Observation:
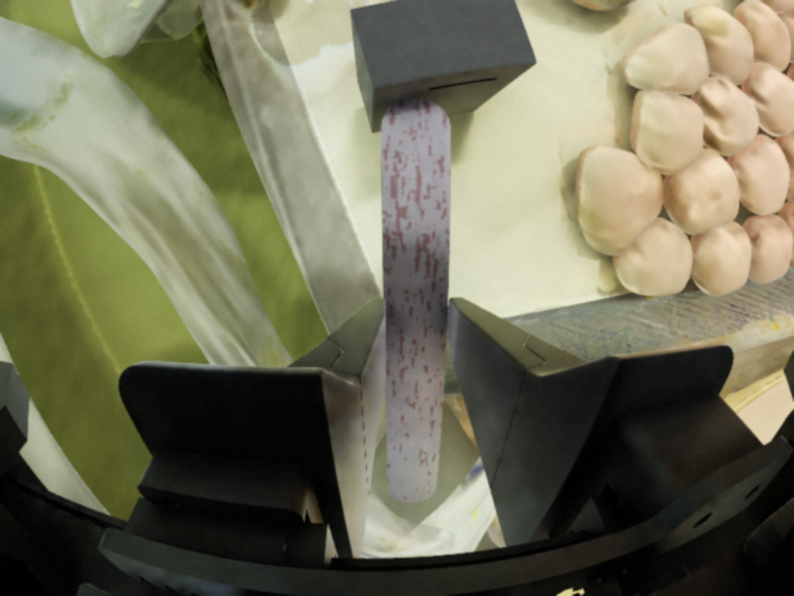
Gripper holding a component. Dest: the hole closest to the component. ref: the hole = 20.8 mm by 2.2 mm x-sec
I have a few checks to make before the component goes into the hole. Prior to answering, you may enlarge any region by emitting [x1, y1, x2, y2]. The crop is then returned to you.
[240, 50, 580, 390]
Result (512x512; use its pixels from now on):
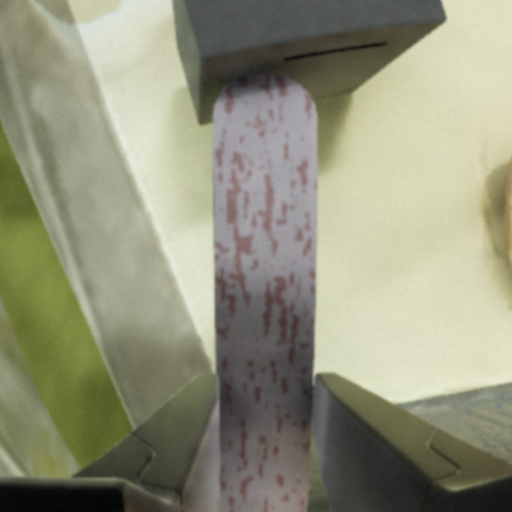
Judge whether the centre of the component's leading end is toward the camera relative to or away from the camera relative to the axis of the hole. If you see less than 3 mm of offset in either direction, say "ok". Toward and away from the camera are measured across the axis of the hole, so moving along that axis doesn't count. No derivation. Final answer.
ok
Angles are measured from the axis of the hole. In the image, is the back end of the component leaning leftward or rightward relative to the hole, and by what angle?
Leftward, 14°
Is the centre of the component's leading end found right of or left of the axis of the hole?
Left
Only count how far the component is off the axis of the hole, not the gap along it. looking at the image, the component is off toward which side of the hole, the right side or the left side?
the left side
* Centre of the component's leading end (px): (265, 74)
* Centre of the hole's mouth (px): (336, 50)
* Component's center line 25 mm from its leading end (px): (266, 201)
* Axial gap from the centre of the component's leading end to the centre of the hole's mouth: 1.2 mm
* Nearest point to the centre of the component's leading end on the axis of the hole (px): (338, 56)
